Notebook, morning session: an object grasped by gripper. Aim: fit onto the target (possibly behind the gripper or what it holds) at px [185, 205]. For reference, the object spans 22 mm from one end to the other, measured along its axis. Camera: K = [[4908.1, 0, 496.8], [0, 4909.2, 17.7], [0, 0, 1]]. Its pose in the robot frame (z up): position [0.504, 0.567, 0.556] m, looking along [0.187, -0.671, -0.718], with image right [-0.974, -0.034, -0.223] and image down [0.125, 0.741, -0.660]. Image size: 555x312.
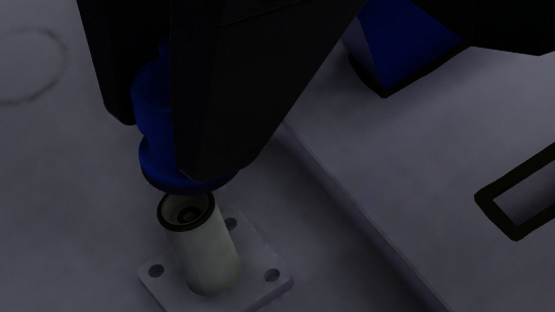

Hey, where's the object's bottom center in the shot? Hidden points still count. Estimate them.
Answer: (192, 162)
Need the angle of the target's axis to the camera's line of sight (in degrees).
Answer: 43°
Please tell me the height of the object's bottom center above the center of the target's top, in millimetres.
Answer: 5 mm
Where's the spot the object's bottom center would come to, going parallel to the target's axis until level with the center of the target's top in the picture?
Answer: (203, 187)
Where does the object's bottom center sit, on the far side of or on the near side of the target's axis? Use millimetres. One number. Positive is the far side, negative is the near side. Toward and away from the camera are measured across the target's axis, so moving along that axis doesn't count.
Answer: 2
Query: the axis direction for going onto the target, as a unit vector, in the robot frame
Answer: [0.00, 0.00, -1.00]
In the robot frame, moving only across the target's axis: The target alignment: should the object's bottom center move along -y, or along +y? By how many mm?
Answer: +y, 3 mm
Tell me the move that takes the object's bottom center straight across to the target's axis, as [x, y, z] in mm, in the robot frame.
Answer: [2.4, 2.9, 0.0]
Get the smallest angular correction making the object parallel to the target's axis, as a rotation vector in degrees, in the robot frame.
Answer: [-7, 7, 0]
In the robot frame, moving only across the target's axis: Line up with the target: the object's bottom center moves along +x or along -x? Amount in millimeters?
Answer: +x, 2 mm
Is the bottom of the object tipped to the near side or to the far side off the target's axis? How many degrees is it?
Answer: Near side, 4°
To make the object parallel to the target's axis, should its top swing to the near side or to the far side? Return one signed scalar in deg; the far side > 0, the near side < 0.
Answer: -4
